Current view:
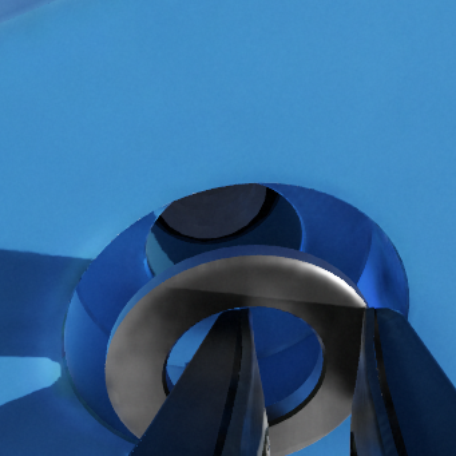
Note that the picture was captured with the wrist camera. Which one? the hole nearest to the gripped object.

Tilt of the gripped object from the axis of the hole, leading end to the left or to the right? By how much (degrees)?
3 degrees right
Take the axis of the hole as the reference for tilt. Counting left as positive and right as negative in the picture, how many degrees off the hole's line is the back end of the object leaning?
3°
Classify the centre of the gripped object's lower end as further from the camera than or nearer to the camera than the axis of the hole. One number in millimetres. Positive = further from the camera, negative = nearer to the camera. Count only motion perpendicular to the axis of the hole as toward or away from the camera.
-0.5
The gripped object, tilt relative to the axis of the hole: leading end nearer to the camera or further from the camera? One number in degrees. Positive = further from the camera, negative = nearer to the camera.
1
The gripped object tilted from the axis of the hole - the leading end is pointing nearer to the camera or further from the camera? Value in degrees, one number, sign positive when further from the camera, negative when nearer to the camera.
1
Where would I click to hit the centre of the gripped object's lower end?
[243, 352]
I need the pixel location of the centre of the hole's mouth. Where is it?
[242, 331]
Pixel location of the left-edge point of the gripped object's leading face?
[109, 379]
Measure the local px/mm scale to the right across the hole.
8.7
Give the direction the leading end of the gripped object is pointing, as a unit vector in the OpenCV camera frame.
[-0.15, -0.39, 0.91]
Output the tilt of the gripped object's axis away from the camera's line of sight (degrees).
44
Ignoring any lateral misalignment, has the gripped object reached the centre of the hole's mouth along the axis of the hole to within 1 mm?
no
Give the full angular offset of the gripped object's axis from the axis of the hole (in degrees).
3
